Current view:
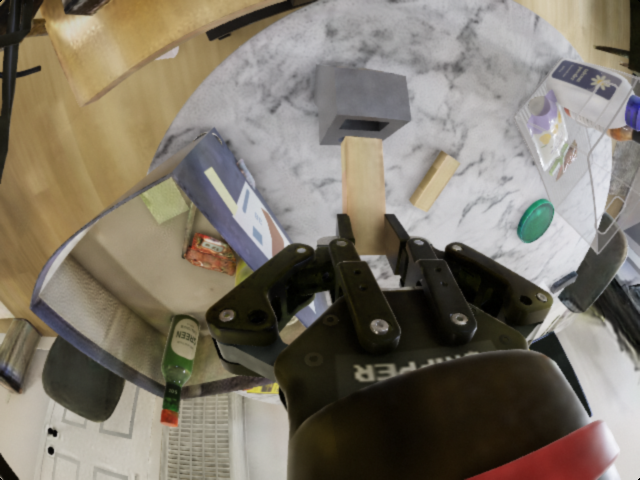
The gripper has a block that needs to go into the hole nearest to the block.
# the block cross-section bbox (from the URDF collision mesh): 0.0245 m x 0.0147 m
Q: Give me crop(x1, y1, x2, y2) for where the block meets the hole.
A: crop(300, 70, 510, 280)
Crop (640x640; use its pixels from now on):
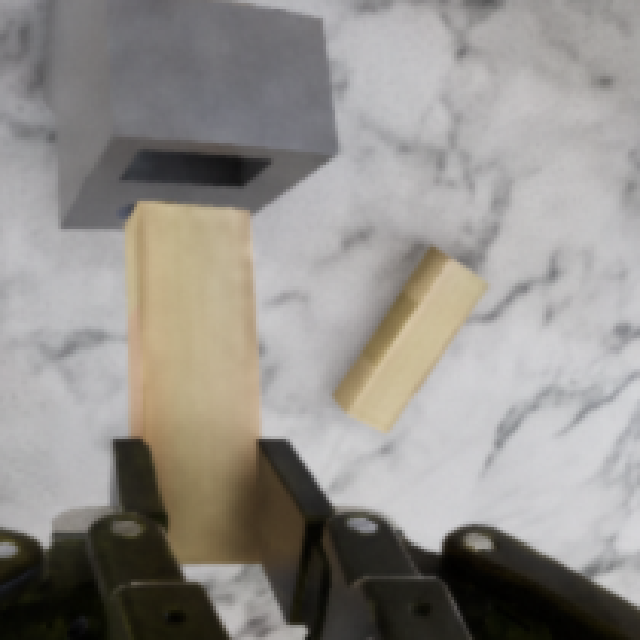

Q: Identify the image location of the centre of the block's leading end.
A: (186,216)

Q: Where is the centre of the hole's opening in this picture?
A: (194,169)

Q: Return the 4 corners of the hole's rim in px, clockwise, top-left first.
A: (139,150), (275,160), (242,187), (118,180)

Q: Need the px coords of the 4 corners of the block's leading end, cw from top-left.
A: (138,200), (251,209), (229,232), (123,225)

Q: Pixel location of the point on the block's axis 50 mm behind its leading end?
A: (194,446)

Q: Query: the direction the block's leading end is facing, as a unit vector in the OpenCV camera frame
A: [-0.01, -1.00, 0.02]

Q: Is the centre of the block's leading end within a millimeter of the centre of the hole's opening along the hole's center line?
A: no

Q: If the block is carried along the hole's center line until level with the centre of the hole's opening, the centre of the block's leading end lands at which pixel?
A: (183,169)

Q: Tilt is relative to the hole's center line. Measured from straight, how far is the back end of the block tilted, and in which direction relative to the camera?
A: 5.6°, toward the camera

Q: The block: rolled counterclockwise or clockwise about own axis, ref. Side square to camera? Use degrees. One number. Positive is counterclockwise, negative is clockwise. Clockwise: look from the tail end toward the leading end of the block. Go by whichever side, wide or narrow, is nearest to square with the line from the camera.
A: -16.9

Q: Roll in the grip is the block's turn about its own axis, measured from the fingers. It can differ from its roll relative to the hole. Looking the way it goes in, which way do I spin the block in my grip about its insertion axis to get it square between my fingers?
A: Counterclockwise

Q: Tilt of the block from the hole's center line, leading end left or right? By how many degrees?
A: right, 0.4°
